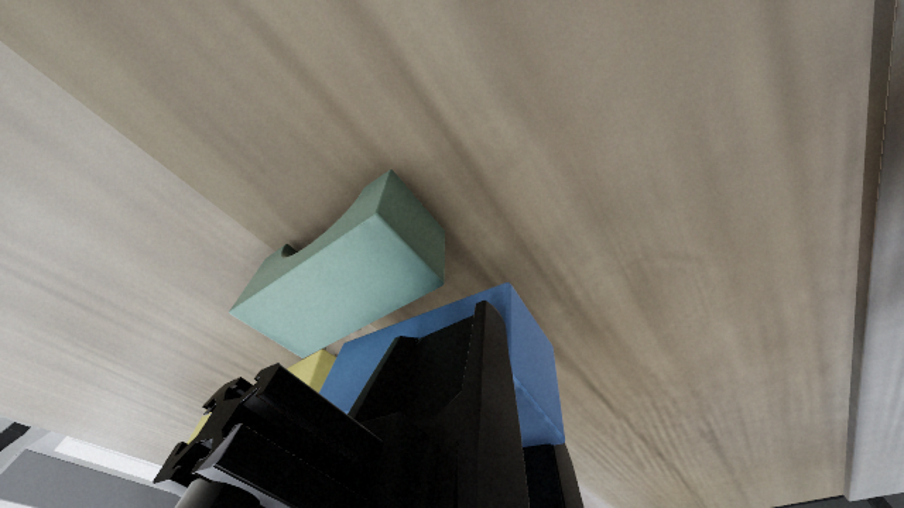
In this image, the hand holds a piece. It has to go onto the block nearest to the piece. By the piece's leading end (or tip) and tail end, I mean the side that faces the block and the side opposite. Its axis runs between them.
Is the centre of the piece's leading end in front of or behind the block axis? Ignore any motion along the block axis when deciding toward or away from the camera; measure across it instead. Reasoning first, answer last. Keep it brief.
Leading end at (441, 343), block at (332, 299)
Gap along the axis ≈ 5.0 mm
Pushed straight on, it lands at (442, 331)
Its miss has a component of 14.8 px away from the viewer
Scale that way ≈ 2.16 px/mm
Offset = 14.8 / 2.16 = 6.9 mm
Final answer: behind
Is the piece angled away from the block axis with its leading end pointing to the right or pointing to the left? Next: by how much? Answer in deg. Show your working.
Leading end at (441, 343)
10 mm back along its center line: (436, 371)
If it were straight, that would be at (441, 372)
The difference has a component of 5.1 px to the left
At about 3.42 px/mm, that's 5.1 / 3.42 = 1.5 mm
Its tail end leans asin(1.5 / 10) = 9° that way, so its leading end points to the right
Final answer: right, 9 degrees
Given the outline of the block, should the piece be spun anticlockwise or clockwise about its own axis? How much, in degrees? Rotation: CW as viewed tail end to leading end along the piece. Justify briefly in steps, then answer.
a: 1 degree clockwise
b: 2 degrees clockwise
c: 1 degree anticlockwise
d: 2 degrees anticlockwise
Across its leading end, its midline runs from (370, 366) to (533, 314)
Matched to the block, that would run from (372, 368) to (531, 312)
So it's rolled about 2° clockwise
Final answer: d
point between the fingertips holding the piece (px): (483, 358)
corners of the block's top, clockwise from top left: (225, 313), (375, 212), (446, 285), (302, 360)
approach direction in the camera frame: [-0.01, -0.61, 0.79]
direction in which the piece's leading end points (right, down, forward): [0.14, -0.58, 0.80]
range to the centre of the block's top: 10.6 cm
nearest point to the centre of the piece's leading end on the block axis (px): (327, 312)
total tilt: 9 degrees
